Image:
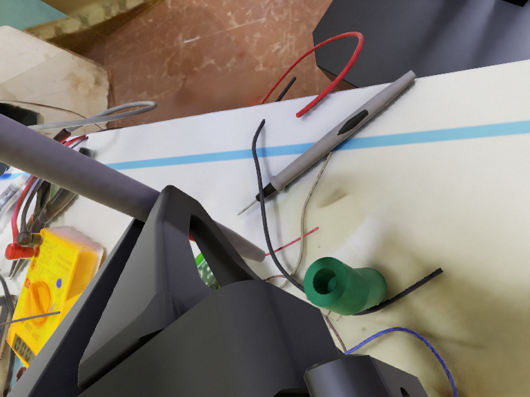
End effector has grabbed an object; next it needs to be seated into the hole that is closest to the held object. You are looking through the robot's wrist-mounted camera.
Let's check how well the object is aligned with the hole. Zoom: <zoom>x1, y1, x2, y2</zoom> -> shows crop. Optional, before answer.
<zoom>220, 180, 390, 350</zoom>
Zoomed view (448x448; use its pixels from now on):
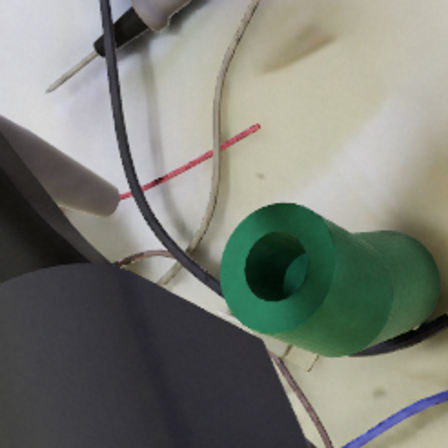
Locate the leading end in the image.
[106, 200]
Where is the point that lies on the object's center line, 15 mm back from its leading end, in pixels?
[52, 176]
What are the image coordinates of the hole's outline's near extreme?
[304, 279]
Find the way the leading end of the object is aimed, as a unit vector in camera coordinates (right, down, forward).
[0.56, 0.37, 0.74]
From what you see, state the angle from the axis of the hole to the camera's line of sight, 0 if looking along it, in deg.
33.1°
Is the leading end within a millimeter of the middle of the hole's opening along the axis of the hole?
No
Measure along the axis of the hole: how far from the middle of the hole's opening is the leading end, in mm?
46.5 mm
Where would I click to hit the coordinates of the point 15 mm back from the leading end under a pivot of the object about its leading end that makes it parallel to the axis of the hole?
[48, 174]
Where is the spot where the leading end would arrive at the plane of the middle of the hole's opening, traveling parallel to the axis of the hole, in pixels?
[249, 266]
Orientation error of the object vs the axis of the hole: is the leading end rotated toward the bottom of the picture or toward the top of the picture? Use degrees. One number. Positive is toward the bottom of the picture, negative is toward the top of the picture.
-0.1
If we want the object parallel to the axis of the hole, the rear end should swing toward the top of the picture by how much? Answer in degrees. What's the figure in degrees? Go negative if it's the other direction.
0.1
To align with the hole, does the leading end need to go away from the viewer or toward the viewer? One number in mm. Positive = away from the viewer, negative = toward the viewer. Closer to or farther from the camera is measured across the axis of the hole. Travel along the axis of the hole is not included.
-5.4
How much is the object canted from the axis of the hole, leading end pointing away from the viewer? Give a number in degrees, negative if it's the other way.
4.2
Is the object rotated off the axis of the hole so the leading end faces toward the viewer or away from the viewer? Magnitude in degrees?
Away, 4.2°
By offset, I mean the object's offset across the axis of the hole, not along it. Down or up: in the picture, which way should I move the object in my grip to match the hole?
up
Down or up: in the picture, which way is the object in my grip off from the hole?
down
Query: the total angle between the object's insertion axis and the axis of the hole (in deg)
4.2°
